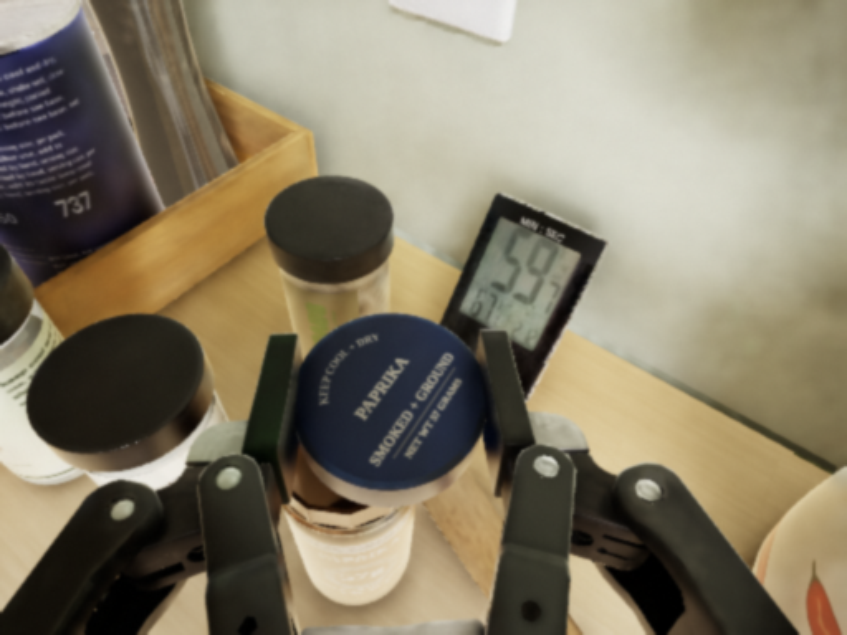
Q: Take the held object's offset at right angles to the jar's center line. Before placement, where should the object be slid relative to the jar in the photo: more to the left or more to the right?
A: It should be slid more to the left.
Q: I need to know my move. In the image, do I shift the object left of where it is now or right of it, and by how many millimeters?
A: Left of it, 13 mm
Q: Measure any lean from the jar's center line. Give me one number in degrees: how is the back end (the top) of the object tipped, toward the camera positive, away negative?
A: +5°
